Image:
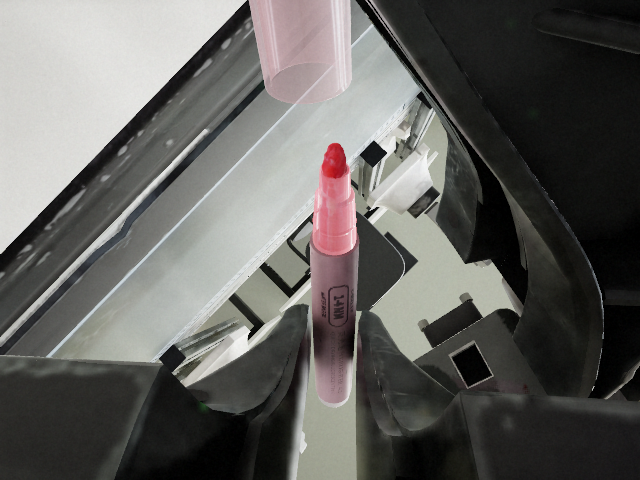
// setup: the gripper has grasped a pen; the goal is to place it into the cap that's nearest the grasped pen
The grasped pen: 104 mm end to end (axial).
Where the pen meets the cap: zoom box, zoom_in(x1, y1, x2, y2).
zoom_in(200, 0, 500, 300)
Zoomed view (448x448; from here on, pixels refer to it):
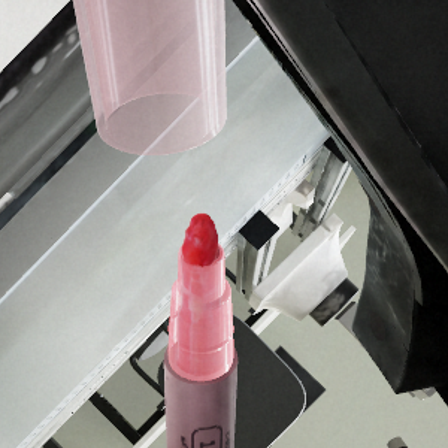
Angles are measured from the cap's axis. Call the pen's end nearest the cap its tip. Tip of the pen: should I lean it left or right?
Left.
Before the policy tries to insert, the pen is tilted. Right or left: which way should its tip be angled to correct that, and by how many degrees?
Left, 3 degrees
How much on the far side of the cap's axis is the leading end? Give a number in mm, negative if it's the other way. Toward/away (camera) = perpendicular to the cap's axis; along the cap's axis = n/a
9.9
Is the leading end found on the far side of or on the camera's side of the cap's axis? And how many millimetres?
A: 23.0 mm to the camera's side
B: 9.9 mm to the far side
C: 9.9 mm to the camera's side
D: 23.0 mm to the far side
B
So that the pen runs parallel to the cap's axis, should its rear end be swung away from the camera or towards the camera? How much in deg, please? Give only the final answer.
towards, 1 deg
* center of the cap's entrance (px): [161, 120]
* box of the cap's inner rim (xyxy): [106, 93, 217, 150]
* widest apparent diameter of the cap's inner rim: 111 px
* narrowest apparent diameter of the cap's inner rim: 57 px
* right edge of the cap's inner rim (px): [217, 115]
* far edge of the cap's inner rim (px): [160, 93]
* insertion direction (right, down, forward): [-0.08, -0.68, -0.73]
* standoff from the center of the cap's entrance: 18.6 mm
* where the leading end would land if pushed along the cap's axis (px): [193, 70]
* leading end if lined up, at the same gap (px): [176, 268]
